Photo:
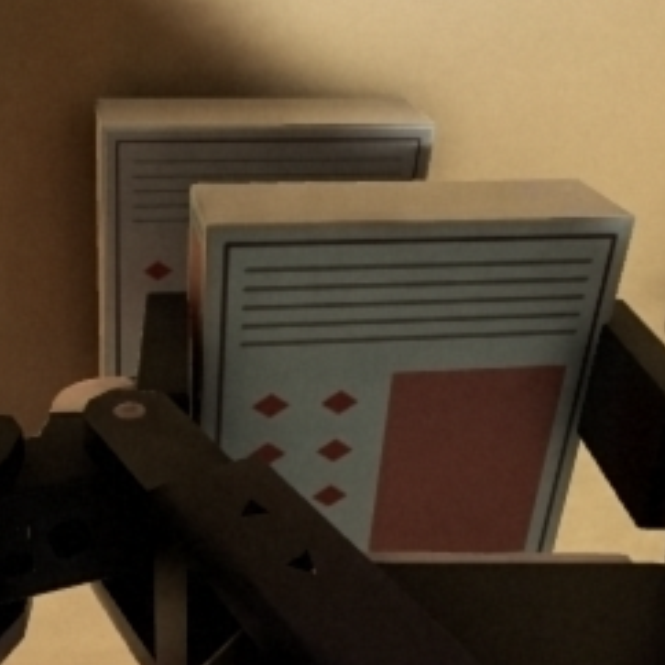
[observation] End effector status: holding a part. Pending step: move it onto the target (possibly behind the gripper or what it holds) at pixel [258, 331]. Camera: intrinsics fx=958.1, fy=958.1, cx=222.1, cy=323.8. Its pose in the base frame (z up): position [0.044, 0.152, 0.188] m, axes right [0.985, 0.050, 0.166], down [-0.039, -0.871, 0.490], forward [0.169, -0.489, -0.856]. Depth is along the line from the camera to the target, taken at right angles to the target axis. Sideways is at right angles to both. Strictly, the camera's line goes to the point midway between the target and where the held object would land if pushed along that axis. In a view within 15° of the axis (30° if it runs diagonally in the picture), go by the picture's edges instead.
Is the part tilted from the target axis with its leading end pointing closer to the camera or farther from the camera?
farther

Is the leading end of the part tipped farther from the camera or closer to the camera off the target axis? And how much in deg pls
farther, 3°

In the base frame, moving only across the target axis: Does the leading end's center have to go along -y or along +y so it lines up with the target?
-y

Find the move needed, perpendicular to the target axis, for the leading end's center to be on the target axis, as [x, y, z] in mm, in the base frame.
[-12.0, -1.6, 0.0]

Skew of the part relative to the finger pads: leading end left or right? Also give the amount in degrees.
left, 8°

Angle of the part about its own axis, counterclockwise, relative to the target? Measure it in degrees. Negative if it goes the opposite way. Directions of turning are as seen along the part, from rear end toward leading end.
0

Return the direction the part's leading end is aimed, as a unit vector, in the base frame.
[0.01, -0.04, -1.00]

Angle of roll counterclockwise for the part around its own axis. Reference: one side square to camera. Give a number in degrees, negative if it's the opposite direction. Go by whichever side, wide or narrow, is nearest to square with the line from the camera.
-29
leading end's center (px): (362, 417)
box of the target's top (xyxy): [98, 122, 439, 509]
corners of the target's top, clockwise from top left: (98, 123), (439, 122), (379, 489), (104, 509)
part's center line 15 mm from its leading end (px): (387, 465)
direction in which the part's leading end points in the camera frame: [-0.15, -0.45, 0.88]
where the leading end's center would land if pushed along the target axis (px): (313, 322)
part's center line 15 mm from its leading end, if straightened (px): (387, 468)
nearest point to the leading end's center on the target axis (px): (296, 428)
